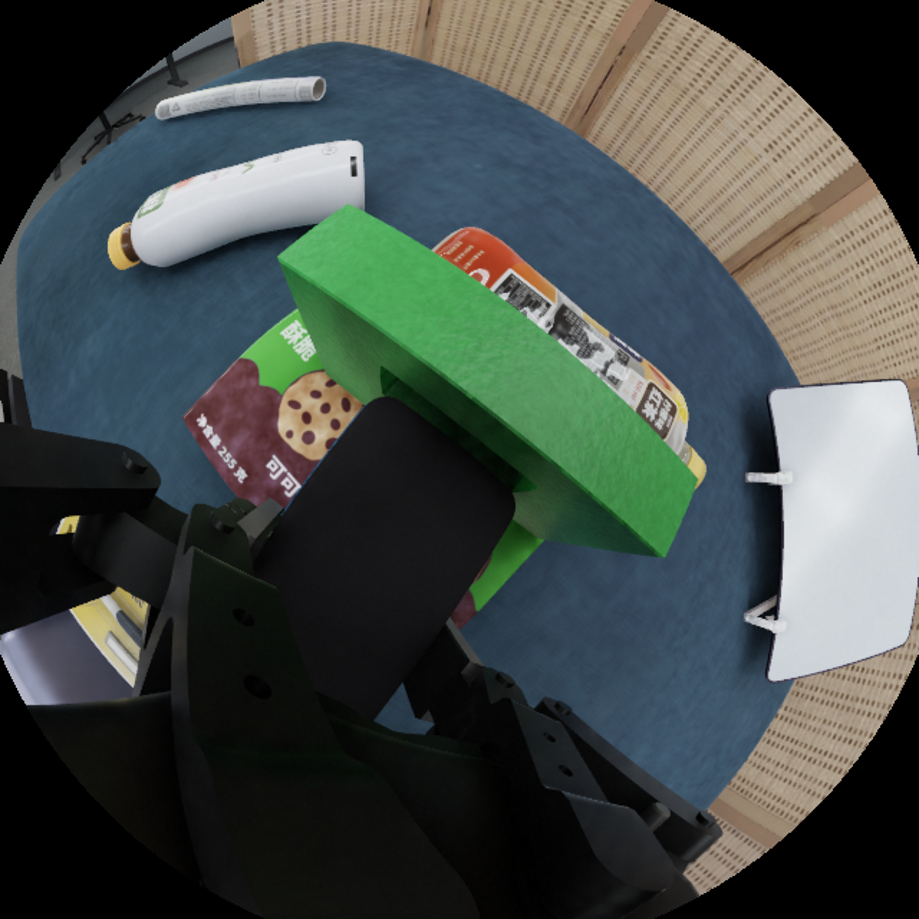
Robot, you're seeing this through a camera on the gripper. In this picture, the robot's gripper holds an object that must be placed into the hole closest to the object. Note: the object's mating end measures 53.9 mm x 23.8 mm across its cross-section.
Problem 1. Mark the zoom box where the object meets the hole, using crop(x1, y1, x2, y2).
crop(190, 340, 610, 760)
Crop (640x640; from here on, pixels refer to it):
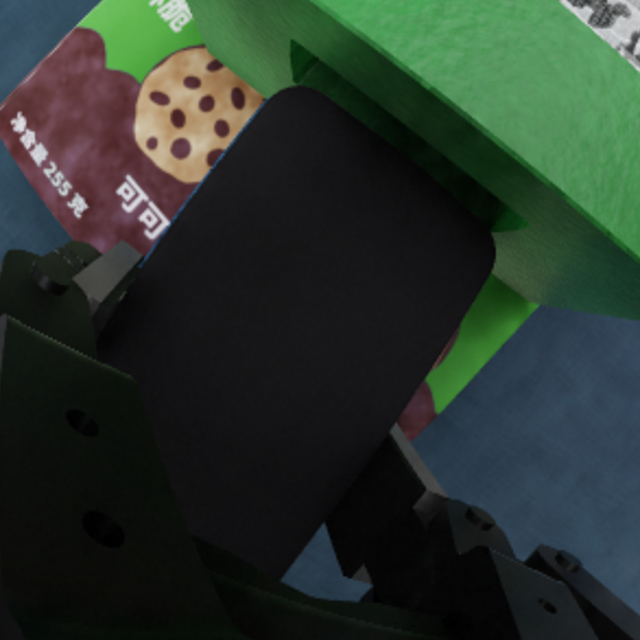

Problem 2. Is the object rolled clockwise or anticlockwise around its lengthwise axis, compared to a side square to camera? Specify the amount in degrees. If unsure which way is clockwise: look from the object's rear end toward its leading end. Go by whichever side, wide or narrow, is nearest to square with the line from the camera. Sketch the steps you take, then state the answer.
Across its leading end, its midline runs from (304, 89) to (471, 224)
Square to the camera, that would run from (302, 96) to (481, 223)
So it's rolled about 15° clockwise
So: 15° clockwise

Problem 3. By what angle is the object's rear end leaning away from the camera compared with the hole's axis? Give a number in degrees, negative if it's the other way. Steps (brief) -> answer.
Leading end at (392, 160)
50 mm back along its center line: (246, 371)
If it were straight, that would be at (238, 364)
The difference has a component of 1.1 px nearer to the camera
At about 1.24 px/mm, that's 1.1 / 1.24 = 0.9 mm
Its rear end leans asin(0.9 / 50) = 1° that way, so its leading end points further from the camera
So: -1

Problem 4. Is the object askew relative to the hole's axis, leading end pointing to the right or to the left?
left

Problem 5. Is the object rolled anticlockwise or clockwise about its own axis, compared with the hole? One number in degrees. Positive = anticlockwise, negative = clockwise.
-13

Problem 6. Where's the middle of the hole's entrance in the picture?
(400, 145)

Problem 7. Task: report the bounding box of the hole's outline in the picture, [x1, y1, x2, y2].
[288, 35, 534, 234]

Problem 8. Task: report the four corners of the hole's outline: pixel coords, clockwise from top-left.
(288, 35), (534, 227), (488, 234), (291, 81)

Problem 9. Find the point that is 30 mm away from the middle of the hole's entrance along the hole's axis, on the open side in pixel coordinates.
(304, 271)

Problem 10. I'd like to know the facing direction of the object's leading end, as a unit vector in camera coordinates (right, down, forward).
[0.55, -0.80, 0.24]

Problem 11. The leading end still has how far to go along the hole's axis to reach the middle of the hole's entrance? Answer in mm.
2.4 mm

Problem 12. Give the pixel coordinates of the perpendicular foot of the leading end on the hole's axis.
(393, 155)

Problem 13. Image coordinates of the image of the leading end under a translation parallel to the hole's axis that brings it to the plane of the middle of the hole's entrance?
(399, 150)

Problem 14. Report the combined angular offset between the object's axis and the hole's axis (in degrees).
3
